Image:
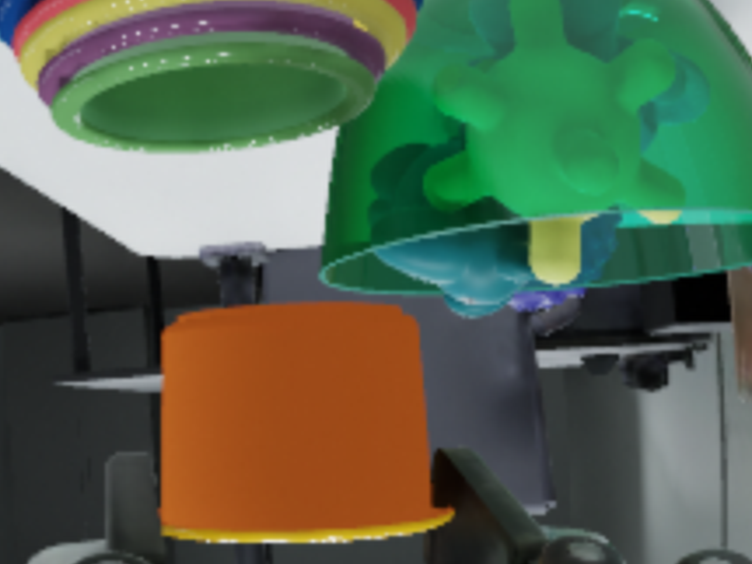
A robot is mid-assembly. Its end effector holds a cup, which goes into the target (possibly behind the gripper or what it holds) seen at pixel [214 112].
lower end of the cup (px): [289, 313]
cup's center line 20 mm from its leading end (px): [294, 436]
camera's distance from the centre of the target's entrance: 17.5 cm
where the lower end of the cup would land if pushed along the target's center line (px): [269, 107]
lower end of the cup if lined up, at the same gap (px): [233, 317]
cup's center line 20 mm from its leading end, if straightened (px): [297, 436]
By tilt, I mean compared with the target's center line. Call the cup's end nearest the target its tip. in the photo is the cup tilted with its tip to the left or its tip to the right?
right
